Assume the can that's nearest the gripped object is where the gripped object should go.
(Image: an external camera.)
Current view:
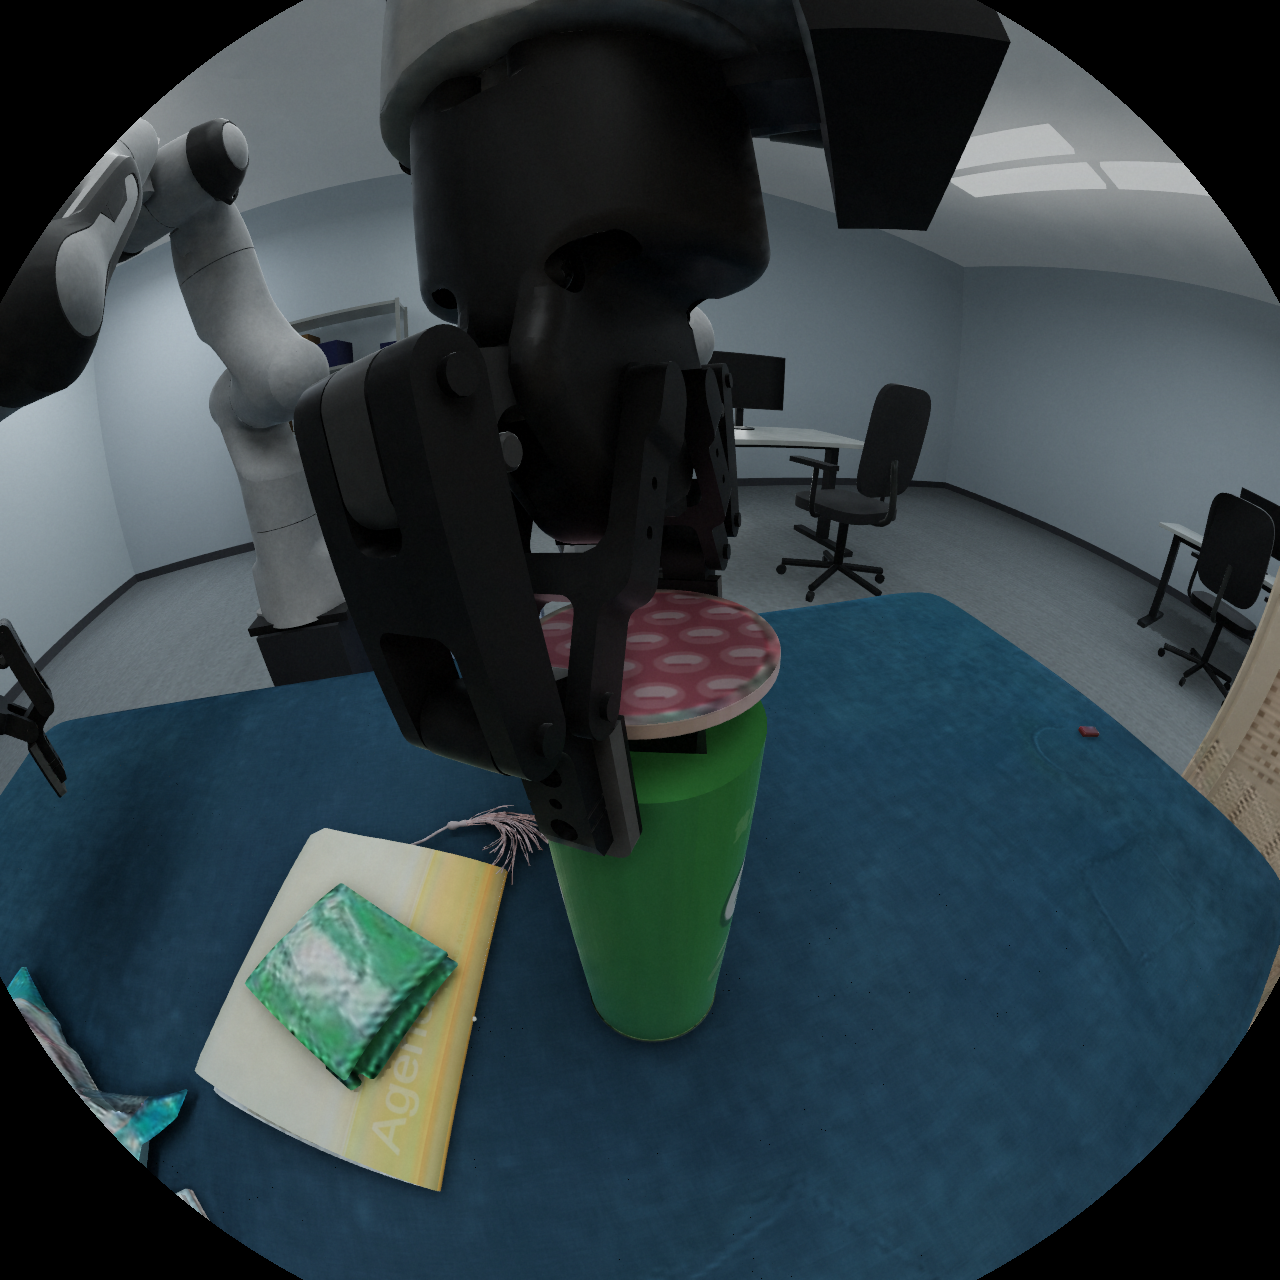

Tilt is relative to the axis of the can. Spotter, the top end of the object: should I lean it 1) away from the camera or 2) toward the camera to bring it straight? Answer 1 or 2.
2
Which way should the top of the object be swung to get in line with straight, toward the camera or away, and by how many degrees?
Toward the camera, 2°
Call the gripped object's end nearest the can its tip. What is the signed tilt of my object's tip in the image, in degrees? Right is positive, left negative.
3°
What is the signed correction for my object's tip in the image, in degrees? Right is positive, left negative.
-3°
